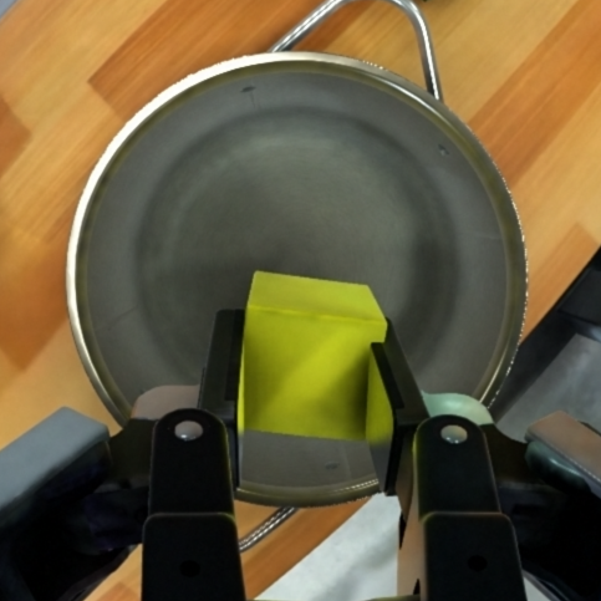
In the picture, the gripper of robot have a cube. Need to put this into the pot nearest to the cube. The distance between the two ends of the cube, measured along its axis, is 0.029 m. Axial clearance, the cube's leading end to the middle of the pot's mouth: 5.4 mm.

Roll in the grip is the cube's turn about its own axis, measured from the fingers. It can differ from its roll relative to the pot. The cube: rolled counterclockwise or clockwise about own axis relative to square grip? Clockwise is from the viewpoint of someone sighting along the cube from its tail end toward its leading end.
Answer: Clockwise
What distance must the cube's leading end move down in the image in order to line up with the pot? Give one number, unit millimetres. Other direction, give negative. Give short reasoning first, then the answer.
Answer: Leading end at [304, 331], pot at [296, 291]
Gap along the axis ≈ 5.4 mm
Pushed straight in, it lands at [304, 327]
Its miss has a component of 35.9 px down in the image
Scale that way ≈ 3.71 px/mm
Offset = 35.9 / 3.71 = 9.7 mm
So: -9.7
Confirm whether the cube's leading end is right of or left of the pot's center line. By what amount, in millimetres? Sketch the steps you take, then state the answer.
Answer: Leading end at [304, 331], pot at [296, 291]
Gap along the axis ≈ 5.4 mm
Pushed straight in, it lands at [304, 327]
Its miss has a component of 7.6 px right
Scale that way ≈ 3.79 px/mm
Offset = 7.6 / 3.79 = 2.0 mm
So: 2.0 mm right
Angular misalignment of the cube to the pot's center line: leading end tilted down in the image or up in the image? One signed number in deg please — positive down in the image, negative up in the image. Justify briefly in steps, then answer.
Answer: Leading end at [304, 331]
20 mm back along its center line: [307, 361]
If it were straight, that would be at [305, 349]
The difference has a component of 12.3 px down in the image
At about 4.3 px/mm, that's 12.3 / 4.3 = 2.9 mm
Its tail end leans asin(2.9 / 20) = 8° that way, so its leading end points up in the image
So: -8
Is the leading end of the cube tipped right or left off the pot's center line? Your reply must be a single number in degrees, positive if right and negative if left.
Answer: -1
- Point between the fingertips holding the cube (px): [302, 351]
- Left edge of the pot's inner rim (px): [72, 285]
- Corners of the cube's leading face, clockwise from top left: [254, 269], [368, 285], [351, 387], [242, 374]
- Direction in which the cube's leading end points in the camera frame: [-0.11, -0.08, 0.99]
